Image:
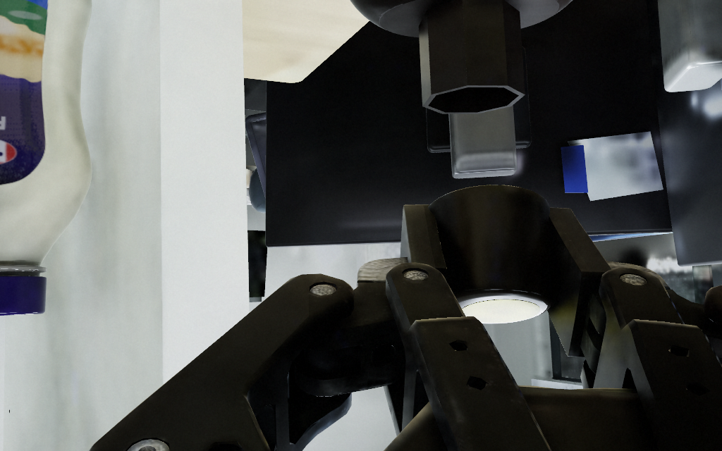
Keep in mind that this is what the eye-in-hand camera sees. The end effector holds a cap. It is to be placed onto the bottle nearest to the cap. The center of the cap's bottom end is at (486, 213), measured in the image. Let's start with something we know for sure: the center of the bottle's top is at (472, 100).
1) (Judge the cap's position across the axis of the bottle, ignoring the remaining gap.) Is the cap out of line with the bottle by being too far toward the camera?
No
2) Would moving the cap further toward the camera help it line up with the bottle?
Yes
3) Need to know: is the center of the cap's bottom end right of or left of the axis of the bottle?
right
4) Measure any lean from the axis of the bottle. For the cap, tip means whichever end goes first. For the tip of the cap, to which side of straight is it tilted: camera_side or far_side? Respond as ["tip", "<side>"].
["tip", "far_side"]
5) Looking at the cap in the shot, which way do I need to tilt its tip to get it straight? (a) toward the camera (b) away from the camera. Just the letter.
a
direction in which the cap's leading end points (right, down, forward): [0.02, -0.91, 0.42]
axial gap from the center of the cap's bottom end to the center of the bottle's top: 29.2 mm
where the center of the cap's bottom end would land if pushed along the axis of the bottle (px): (479, 104)
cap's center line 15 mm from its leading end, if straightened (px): (489, 270)
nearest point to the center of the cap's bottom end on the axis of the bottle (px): (479, 211)
